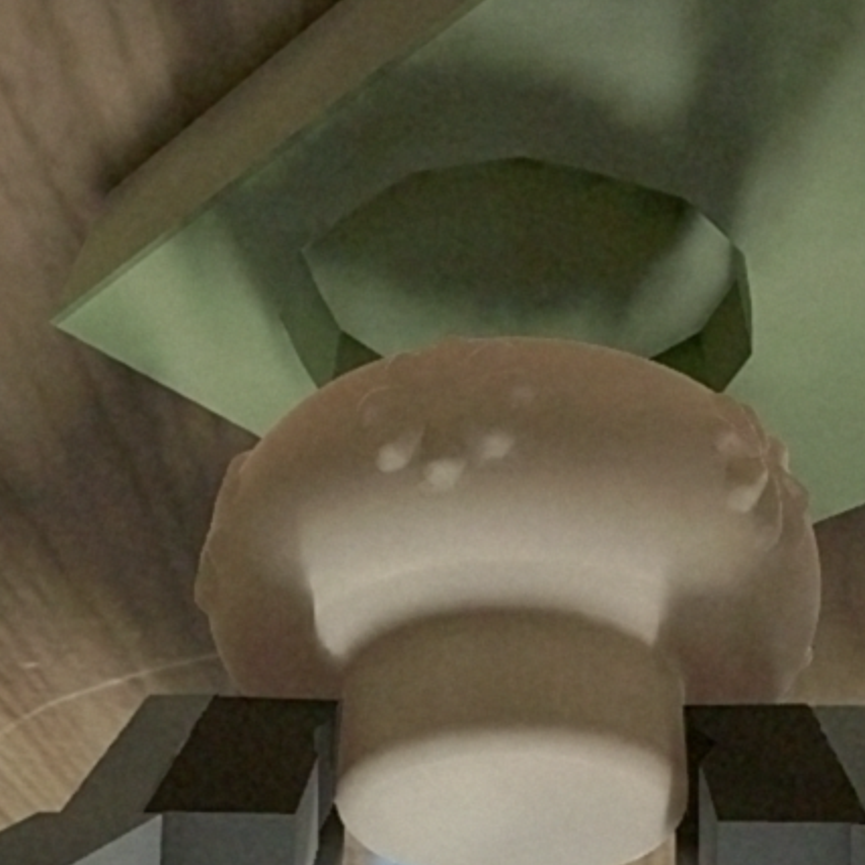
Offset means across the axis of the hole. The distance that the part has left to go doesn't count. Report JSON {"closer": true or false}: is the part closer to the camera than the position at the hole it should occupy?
{"closer": true}
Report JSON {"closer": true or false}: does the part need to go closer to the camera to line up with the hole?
{"closer": false}
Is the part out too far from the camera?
No
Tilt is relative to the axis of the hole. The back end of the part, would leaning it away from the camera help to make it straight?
Yes
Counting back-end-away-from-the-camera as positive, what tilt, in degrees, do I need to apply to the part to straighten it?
4 degrees
